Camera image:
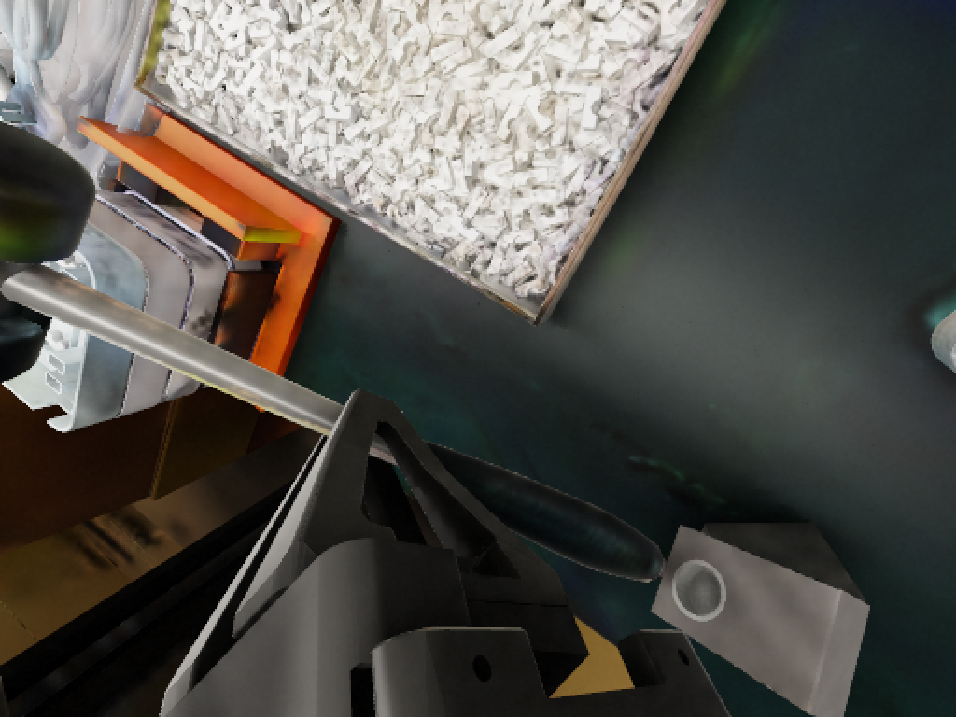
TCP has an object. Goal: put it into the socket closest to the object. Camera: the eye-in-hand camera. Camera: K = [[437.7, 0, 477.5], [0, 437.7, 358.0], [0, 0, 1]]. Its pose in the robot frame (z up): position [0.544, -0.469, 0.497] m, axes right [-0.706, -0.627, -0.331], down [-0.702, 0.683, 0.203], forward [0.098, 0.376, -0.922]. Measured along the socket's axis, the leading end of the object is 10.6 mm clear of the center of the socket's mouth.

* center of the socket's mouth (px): (697, 589)
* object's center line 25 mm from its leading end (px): (625, 551)
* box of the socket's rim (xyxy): [675, 564, 721, 615]
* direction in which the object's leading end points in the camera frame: [0.77, 0.47, 0.43]
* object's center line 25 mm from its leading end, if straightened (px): (625, 552)
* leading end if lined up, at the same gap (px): (684, 583)
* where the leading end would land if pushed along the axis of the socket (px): (672, 572)
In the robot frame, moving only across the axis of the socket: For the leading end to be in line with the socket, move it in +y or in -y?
-y
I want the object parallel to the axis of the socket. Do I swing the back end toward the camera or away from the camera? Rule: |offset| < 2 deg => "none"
none
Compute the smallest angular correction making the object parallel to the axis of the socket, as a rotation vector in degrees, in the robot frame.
[0, -1, 0]
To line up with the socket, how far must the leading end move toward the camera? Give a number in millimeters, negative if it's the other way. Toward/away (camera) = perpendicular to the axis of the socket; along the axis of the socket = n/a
+13.5
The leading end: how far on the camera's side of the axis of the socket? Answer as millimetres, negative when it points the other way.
-13.5
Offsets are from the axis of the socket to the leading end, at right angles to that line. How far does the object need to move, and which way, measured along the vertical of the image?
2.4 mm toward the bottom
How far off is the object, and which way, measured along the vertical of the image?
2.4 mm toward the top
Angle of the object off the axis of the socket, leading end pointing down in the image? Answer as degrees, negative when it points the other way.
+0.4
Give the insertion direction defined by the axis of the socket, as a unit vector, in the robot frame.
[-0.83, 0.00, -0.56]
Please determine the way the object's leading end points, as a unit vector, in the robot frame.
[-0.83, 0.00, -0.55]
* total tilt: 0.7 deg
